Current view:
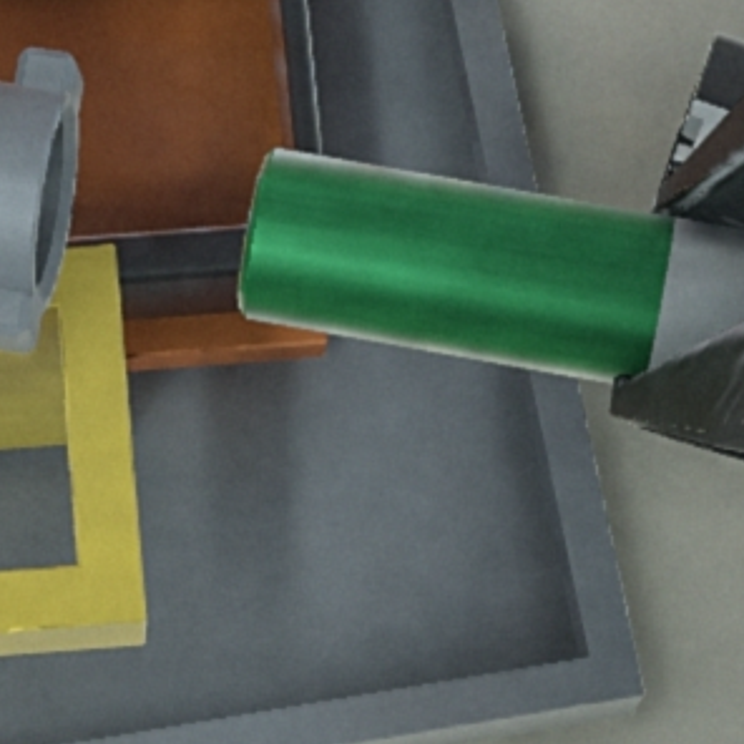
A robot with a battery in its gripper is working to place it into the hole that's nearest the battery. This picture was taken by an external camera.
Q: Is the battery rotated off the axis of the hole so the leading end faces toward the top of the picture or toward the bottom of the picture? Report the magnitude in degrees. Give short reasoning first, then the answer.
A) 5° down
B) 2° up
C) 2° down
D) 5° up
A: Leading end at (252, 231)
30 mm back along its center line: (591, 291)
If it were straight, that would be at (592, 280)
The difference has a component of 10.9 px toward the bottom of the picture
At about 11.53 px/mm, that's 10.9 / 11.53 = 0.9 mm
Its back end leans asin(0.9 / 30) = 2° that way, so its leading end points toward the top of the picture
Answer: B
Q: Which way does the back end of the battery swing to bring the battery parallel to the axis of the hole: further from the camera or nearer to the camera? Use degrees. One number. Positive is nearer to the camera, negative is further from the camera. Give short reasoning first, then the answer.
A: If it were straight, the battery would be seen about 84° from end-on
It's seen about 85° from end-on
Its back end leans 85 - 84 = 1° further from the camera, so its leading end points nearer to the camera
Answer: 1
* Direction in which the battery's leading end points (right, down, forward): [-0.98, -0.18, 0.11]
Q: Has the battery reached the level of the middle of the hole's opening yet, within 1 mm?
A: No
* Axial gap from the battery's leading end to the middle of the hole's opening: 17.3 mm
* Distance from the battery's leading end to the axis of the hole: 1.9 mm
